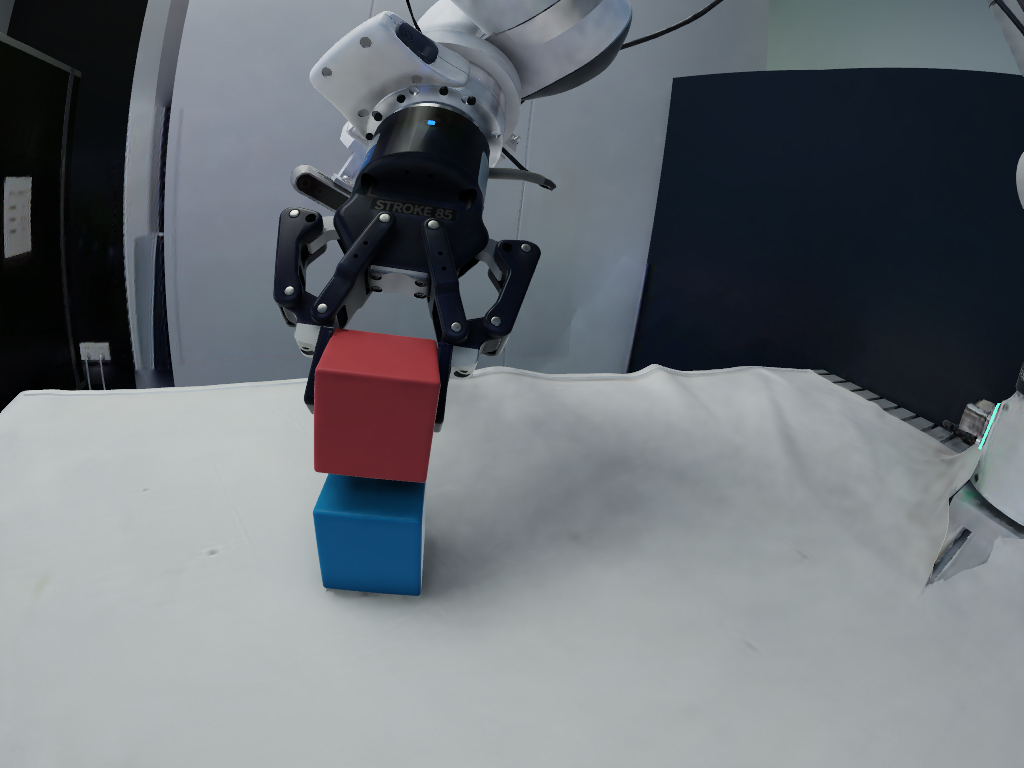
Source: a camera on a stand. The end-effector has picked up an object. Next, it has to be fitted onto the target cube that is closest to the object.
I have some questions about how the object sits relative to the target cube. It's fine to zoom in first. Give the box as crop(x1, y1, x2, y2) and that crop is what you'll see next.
crop(200, 240, 500, 540)
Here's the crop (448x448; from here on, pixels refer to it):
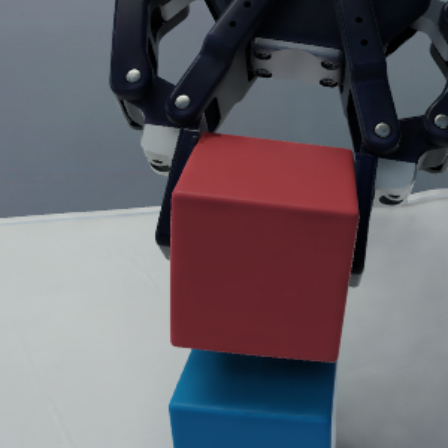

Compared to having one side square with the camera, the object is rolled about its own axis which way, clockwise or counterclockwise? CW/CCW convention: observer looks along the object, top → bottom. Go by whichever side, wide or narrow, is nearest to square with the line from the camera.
clockwise

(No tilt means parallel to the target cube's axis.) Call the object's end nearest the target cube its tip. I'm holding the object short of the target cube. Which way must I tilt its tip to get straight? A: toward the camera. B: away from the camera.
A

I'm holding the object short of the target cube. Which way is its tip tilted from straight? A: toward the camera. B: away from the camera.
B

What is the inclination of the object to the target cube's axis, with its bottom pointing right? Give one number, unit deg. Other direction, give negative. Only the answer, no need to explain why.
-4

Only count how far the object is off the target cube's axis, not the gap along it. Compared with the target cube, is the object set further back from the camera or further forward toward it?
Further back

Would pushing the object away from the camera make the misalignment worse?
Yes

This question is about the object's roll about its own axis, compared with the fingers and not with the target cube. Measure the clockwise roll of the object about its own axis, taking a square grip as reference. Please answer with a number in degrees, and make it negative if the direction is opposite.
-5

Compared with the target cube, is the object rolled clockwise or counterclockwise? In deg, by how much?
5 degrees counterclockwise

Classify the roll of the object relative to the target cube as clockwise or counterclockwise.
counterclockwise
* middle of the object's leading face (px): [258, 311]
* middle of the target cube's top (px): [259, 366]
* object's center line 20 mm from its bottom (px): [263, 257]
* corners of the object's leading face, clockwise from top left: [193, 265], [334, 280], [337, 365], [169, 348]
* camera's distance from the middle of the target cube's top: 23.7 cm
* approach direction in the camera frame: [-0.12, 0.93, 0.34]

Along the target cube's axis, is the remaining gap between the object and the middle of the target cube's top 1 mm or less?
no
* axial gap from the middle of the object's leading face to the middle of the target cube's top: 17.3 mm
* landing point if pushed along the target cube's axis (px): [259, 357]
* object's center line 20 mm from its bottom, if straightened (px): [258, 254]
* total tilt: 6 degrees
